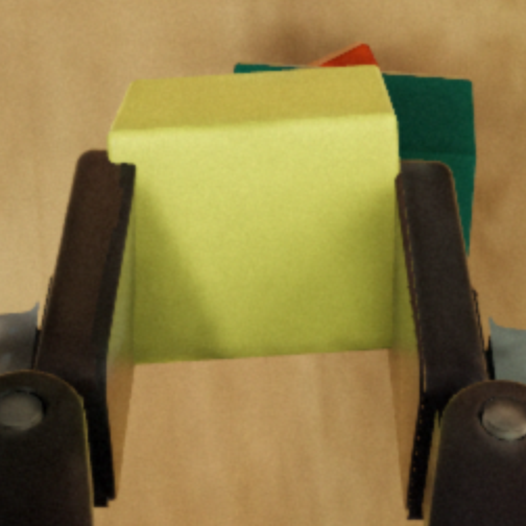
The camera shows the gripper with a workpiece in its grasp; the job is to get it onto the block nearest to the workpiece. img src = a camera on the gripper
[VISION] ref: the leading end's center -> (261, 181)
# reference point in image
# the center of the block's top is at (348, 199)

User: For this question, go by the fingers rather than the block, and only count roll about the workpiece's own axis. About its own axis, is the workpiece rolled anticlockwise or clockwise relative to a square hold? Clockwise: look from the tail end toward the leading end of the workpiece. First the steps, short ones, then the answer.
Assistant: Across its leading end, its midline runs from (137, 189) to (385, 173)
Square in the fingers, that would run from (137, 178) to (385, 184)
So it's rolled about 5° anticlockwise
So: Anticlockwise

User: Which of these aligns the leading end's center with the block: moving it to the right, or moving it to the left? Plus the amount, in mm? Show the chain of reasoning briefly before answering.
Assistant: Leading end at (261, 181), block at (348, 199)
Gap along the axis ≈ 20.9 mm
Pushed straight on, it lands at (263, 165)
Its miss has a component of 85.1 px to the left
Scale that way ≈ 6.61 px/mm
Offset = 85.1 / 6.61 = 12.9 mm
So: 12.9 mm right

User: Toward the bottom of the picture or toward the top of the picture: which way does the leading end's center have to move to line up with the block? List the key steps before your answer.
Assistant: Leading end at (261, 181), block at (348, 199)
Gap along the axis ≈ 20.9 mm
Pushed straight on, it lands at (263, 165)
Its miss has a component of 33.0 px toward the top of the picture
Scale that way ≈ 6.57 px/mm
Offset = 33.0 / 6.57 = 5.0 mm
So: Down

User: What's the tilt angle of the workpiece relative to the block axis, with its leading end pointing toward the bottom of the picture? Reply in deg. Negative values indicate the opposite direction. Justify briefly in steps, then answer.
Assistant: Leading end at (261, 181)
20 mm back along its center line: (259, 203)
If it were straight, that would be at (258, 199)
The difference has a component of 4.5 px toward the bottom of the picture
At about 8.1 px/mm, that's 4.5 / 8.1 = 0.6 mm
Its tail end leans asin(0.6 / 20) = 2° that way, so its leading end points toward the top of the picture
So: -2

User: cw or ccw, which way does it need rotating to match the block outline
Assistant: cw

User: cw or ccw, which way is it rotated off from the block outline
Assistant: ccw
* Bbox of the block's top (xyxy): [219, 133, 479, 265]
